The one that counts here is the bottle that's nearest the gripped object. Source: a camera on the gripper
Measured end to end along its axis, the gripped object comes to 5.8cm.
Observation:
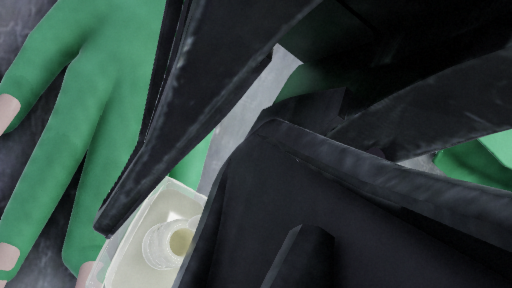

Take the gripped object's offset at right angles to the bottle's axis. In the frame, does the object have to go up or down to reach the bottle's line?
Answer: It has to go down in the frame.
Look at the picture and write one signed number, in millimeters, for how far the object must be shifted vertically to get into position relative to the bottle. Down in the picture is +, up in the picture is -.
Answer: +3.7 mm
